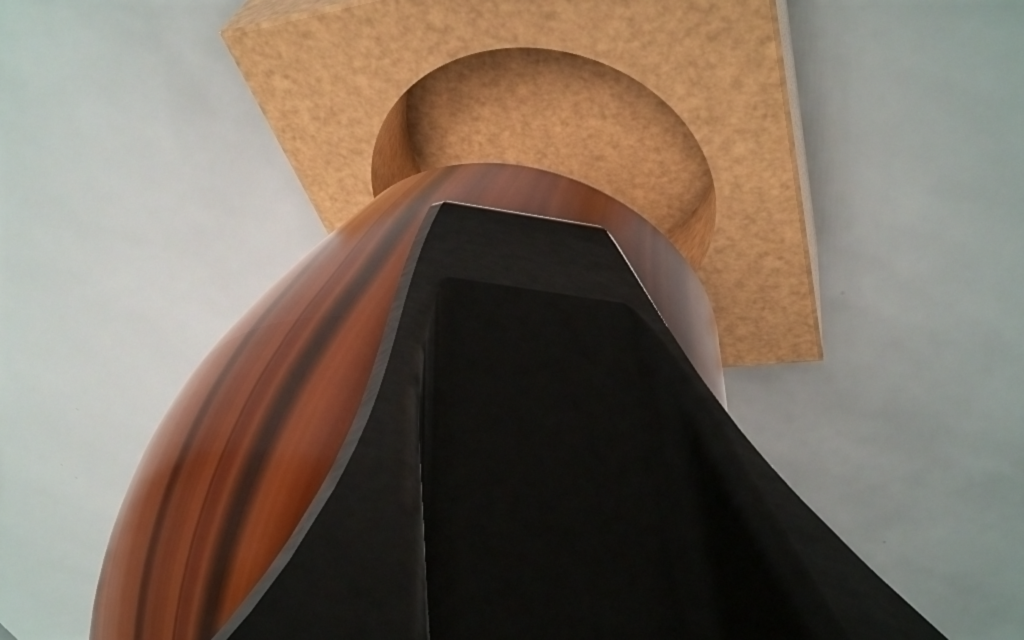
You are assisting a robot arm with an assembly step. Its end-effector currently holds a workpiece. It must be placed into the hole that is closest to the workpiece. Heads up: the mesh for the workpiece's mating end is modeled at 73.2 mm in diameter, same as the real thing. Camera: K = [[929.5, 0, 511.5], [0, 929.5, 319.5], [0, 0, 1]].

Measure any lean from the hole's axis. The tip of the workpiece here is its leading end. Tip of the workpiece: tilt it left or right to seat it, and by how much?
Left by 5°

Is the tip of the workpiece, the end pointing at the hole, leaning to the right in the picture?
Yes

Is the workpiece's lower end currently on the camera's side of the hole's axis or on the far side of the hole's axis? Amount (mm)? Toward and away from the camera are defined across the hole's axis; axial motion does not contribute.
camera's side, 16 mm

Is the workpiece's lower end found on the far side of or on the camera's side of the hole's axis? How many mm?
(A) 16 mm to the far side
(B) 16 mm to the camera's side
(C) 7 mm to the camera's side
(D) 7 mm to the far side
B

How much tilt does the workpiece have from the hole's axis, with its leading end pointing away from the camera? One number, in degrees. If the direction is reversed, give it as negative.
1
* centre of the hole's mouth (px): (538, 208)
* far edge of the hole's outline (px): (506, 325)
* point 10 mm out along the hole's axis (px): (530, 237)
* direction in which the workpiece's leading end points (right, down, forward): [0.27, -0.65, 0.71]
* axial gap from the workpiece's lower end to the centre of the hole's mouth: 51 mm
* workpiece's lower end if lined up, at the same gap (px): (488, 380)
